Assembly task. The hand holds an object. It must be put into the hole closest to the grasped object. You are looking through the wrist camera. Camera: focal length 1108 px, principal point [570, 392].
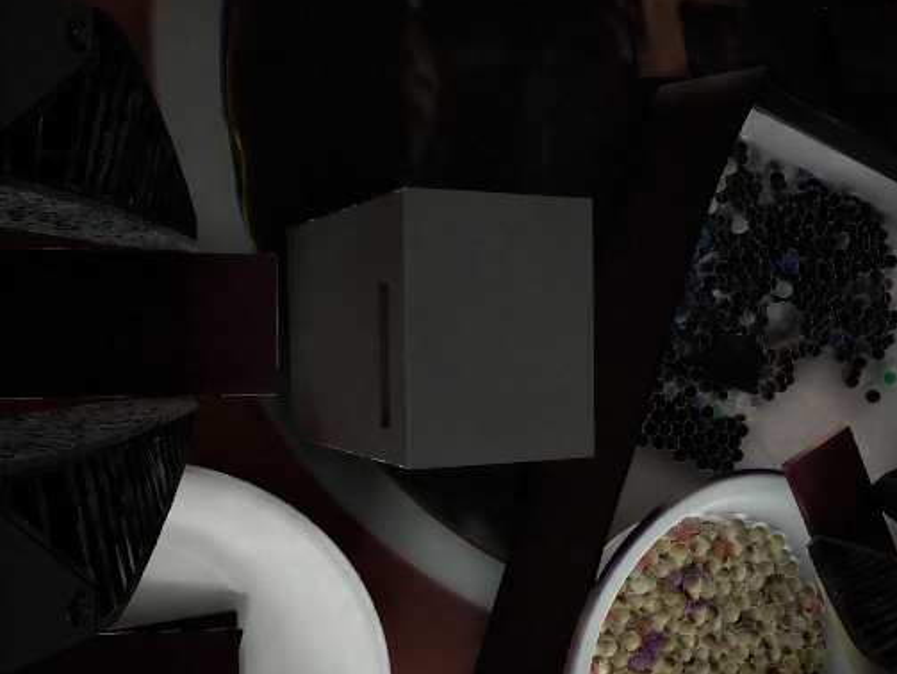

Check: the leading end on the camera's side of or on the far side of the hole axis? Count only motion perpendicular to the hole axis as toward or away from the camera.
camera's side
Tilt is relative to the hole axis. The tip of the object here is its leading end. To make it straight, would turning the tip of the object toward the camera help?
No
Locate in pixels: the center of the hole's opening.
[384, 355]
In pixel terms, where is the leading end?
[277, 324]
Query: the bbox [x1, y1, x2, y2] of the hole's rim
[378, 280, 390, 429]
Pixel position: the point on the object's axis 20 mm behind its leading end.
[161, 323]
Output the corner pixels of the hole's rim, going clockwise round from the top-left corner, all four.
[378, 282], [387, 280], [390, 429], [381, 427]
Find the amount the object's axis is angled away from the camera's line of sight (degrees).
83
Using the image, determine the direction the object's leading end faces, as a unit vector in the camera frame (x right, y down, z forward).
[0.93, -0.01, 0.37]
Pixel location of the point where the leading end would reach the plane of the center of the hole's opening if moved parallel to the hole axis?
[389, 324]
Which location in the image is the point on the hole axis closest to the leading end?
[274, 356]
